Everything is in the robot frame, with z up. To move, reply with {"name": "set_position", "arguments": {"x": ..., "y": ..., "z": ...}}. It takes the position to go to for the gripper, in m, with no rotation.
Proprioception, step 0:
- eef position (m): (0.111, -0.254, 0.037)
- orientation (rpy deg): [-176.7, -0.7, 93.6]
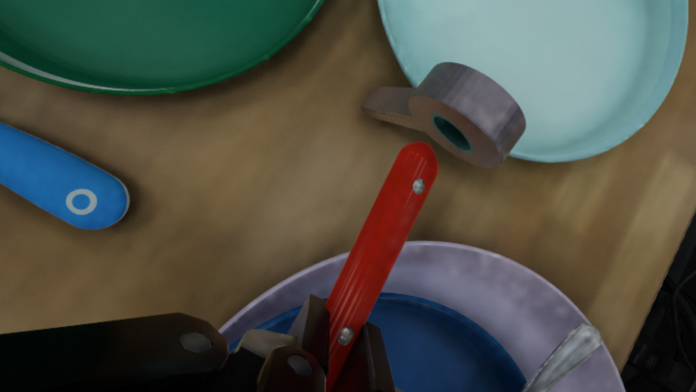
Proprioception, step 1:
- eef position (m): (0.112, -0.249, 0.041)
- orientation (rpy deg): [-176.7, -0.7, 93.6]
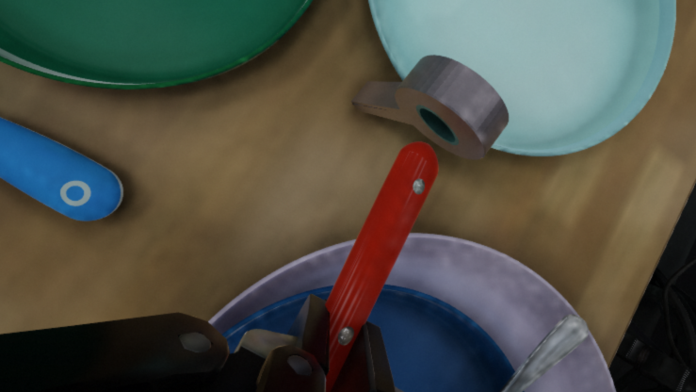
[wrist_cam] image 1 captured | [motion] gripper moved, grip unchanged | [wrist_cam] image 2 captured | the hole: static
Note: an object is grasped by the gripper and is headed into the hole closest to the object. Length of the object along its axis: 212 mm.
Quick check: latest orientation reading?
[-176.7, -0.7, 93.6]
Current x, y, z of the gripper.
(0.112, -0.249, 0.041)
